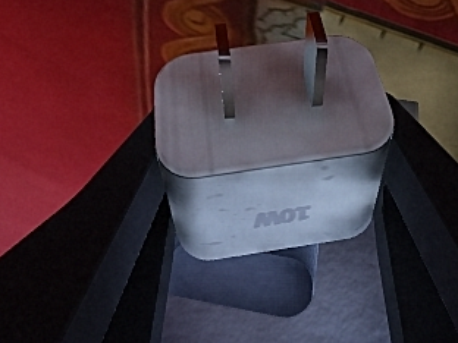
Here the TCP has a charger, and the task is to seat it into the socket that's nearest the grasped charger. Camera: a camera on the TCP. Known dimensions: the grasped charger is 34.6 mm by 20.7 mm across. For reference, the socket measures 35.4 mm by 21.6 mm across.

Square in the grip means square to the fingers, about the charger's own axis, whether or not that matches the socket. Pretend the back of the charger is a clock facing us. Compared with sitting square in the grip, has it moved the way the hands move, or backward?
It has moved backward, 9°.
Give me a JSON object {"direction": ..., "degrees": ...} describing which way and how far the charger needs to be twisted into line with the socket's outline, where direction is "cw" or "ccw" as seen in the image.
{"direction": "cw", "degrees": 18}
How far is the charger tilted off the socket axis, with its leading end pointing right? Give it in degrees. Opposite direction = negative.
1
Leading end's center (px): (271, 191)
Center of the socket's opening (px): (231, 247)
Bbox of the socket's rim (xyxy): [140, 187, 318, 317]
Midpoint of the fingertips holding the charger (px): (273, 124)
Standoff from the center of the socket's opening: 23.4 mm
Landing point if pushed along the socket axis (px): (270, 246)
